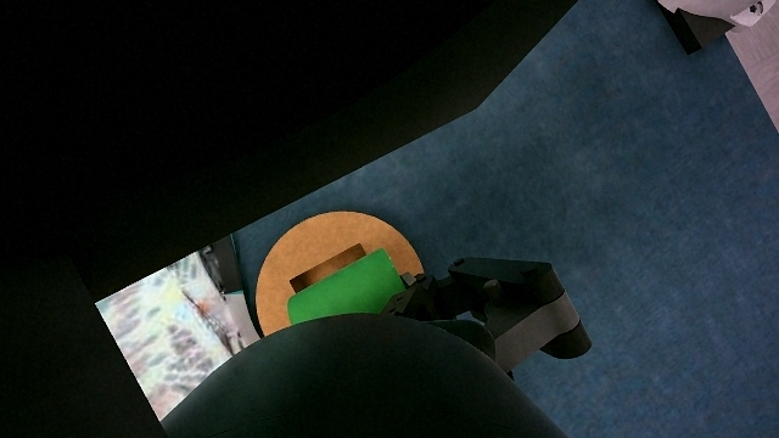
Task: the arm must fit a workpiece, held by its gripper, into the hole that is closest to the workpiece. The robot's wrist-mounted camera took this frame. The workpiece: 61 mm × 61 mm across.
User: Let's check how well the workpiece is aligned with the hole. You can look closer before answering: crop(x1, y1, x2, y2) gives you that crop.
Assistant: crop(250, 208, 480, 438)
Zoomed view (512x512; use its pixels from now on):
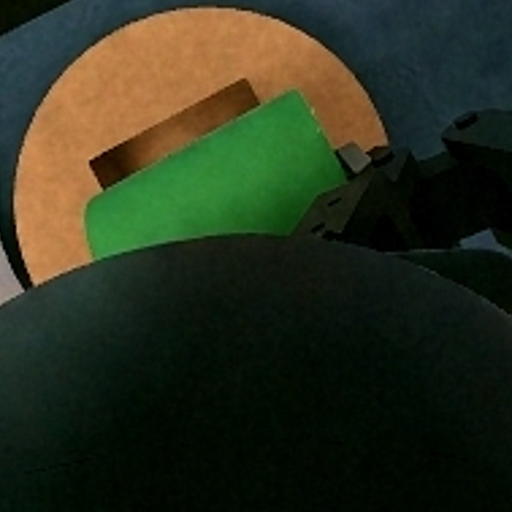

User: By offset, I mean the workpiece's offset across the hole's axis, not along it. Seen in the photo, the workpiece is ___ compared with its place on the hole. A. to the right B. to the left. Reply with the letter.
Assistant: A

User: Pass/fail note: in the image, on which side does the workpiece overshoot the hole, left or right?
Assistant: Right

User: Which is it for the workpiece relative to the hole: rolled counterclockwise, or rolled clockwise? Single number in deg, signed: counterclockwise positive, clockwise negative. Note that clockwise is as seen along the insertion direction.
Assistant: 0

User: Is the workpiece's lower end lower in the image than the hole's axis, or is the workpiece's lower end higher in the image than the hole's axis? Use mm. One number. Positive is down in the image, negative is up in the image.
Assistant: 1.3

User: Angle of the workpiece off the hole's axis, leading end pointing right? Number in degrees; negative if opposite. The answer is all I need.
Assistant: 2

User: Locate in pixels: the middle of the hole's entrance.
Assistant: (209, 196)

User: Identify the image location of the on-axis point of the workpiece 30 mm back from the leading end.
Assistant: (252, 224)

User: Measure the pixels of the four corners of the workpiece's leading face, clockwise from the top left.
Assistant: (136, 172), (291, 88), (374, 242), (218, 331)

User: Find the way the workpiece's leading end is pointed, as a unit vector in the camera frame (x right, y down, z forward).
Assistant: [-0.05, 0.11, 0.99]

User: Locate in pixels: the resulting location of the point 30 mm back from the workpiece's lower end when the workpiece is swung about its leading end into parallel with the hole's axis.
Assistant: (255, 233)

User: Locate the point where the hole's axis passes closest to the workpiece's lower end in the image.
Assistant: (206, 204)

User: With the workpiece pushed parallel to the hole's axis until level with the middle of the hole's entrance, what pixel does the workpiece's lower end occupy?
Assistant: (256, 198)
